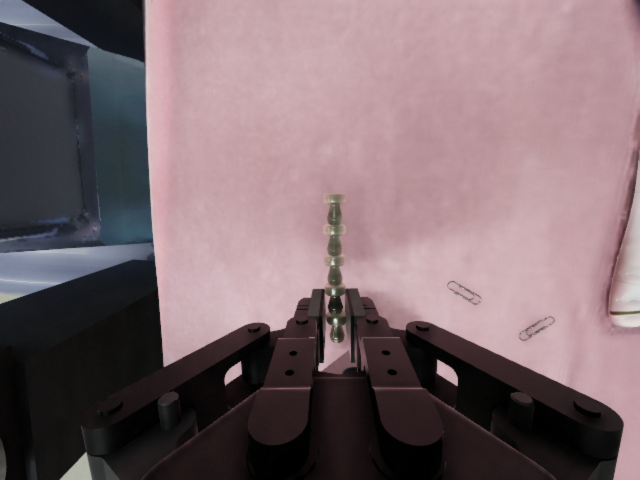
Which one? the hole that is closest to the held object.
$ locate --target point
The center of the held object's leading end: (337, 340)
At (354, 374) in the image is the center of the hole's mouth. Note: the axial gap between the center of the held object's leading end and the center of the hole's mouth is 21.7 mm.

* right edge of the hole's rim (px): (366, 374)
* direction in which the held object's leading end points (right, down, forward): [0.03, 0.99, 0.16]

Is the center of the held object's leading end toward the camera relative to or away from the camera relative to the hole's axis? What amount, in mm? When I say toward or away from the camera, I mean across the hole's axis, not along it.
toward, 2 mm

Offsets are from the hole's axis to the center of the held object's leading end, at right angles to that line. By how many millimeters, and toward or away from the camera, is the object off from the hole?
2 mm toward the camera.
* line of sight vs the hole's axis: 55.7 degrees
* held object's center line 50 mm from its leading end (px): (335, 252)
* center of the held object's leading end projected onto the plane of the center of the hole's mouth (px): (338, 376)

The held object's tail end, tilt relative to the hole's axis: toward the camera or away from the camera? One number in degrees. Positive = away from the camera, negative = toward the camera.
-0.1
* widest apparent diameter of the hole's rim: 24 px
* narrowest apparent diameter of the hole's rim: 14 px

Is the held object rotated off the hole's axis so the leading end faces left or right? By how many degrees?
left, 0.9 degrees
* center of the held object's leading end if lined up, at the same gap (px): (353, 338)
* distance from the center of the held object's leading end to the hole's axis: 9 mm
